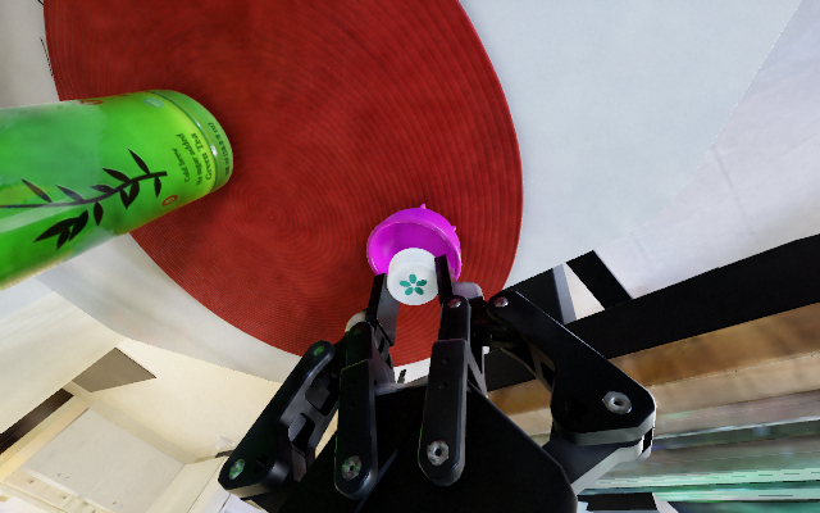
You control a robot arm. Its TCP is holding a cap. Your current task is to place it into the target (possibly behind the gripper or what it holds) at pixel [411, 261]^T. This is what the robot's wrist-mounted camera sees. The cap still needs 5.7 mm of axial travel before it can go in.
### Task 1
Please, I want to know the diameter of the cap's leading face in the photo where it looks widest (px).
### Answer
50 px
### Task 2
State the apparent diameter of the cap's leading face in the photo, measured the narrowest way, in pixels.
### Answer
41 px
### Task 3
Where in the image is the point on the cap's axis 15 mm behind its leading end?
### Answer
(413, 284)
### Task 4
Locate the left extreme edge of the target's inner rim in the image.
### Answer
(371, 243)
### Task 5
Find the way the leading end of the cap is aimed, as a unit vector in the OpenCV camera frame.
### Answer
[0.03, -0.53, 0.84]
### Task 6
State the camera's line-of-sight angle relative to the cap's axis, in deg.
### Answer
35°
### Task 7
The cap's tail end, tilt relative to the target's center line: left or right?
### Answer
Right
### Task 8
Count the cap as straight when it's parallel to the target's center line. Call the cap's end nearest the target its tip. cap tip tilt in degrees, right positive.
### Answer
-12
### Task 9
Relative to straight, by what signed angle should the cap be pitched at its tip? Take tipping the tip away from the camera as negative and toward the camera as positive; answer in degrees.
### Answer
+7°
